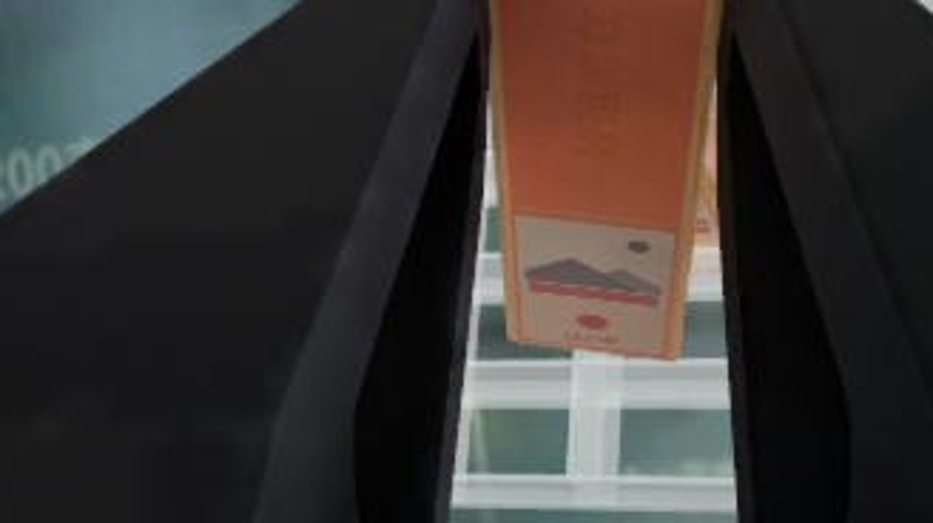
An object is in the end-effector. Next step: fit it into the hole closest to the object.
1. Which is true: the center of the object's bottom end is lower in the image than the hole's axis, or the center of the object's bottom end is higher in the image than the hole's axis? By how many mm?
higher, 4.1 mm
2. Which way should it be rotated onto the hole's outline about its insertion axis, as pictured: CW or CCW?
CCW
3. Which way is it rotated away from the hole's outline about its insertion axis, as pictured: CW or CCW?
CW
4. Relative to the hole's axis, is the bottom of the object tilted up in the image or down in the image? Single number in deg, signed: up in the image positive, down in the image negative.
-4
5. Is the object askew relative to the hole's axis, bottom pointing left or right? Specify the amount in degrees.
left, 14°
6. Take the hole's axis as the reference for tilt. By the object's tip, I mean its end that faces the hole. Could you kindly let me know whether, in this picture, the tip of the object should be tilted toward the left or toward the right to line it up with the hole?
The tip should be tilted toward the right.
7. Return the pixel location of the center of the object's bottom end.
(598, 304)
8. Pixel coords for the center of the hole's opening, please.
(654, 419)
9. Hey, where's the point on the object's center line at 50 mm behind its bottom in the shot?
(606, 43)
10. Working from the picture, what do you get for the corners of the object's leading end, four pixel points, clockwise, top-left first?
(521, 245), (688, 265), (678, 365), (506, 343)
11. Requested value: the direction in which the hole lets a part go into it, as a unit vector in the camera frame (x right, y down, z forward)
[0.31, 0.41, 0.86]
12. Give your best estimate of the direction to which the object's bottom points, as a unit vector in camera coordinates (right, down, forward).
[0.08, 0.50, 0.86]
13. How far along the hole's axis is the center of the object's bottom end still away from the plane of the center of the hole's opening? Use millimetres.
28.7 mm
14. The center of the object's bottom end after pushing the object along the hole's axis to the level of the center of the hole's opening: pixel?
(652, 385)
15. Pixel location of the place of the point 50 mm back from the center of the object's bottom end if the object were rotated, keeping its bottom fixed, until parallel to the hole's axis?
(459, 96)
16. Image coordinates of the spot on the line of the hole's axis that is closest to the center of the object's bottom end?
(600, 342)
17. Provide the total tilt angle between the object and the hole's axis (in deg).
14°
